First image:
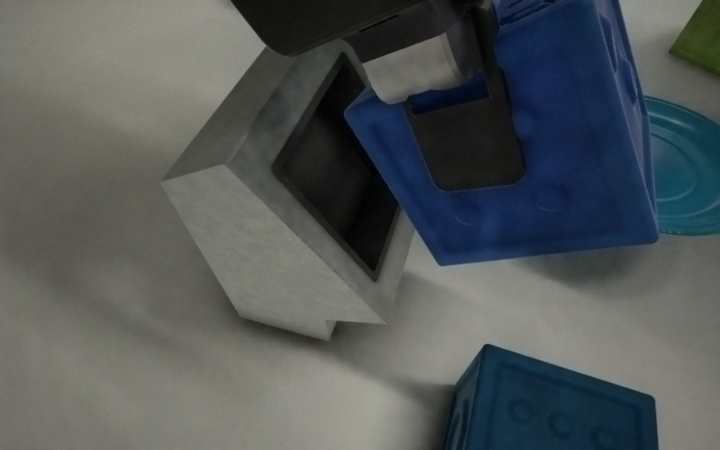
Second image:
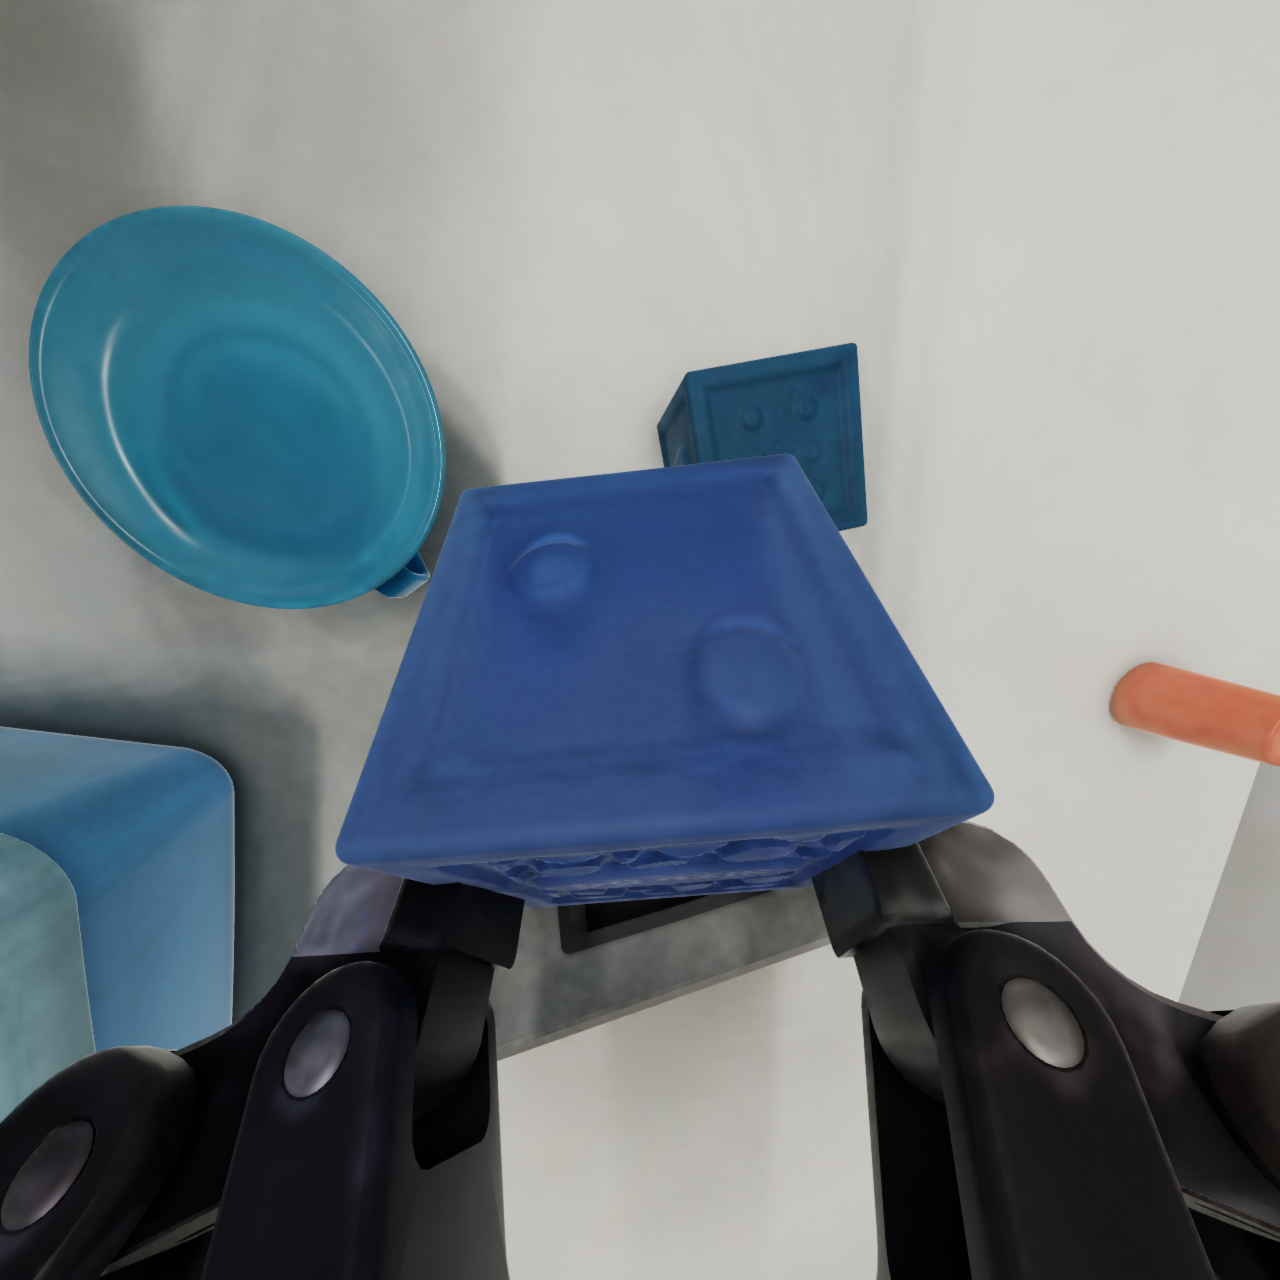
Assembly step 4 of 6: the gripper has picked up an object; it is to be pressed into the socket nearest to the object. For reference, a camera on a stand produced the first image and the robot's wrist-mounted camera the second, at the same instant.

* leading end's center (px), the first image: (425, 147)
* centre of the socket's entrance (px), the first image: (359, 168)
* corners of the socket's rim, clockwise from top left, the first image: (343, 59), (410, 167), (375, 274), (280, 169)
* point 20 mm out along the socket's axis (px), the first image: (408, 158)
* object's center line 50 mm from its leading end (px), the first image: (611, 86)
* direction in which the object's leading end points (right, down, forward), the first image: [-0.75, 0.15, 0.65]
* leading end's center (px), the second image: (658, 756)
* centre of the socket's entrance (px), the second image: (654, 792)
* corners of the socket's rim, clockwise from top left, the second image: (550, 735), (710, 691), (793, 867), (573, 940)
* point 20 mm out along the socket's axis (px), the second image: (648, 759)
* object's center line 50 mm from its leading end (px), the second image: (640, 605)
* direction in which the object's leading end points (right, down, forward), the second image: [0.08, 0.61, 0.79]
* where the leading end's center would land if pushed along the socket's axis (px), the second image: (666, 806)
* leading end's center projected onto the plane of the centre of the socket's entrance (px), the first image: (351, 163)

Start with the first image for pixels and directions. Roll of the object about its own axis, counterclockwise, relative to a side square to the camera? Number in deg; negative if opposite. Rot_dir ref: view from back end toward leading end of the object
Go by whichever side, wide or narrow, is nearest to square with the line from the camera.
25

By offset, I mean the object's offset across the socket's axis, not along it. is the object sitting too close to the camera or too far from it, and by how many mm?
too close to the camera, 4.4 mm

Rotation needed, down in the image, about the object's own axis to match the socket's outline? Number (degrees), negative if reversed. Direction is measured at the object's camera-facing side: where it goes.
11

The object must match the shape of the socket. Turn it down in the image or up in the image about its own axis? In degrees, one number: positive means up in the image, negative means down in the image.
-11

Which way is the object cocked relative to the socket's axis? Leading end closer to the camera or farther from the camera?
farther

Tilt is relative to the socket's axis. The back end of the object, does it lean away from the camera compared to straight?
No

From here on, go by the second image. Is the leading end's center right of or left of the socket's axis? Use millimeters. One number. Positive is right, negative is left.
2.4

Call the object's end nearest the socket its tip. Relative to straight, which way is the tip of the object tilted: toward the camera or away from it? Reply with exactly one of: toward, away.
away

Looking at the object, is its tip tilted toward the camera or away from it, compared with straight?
away
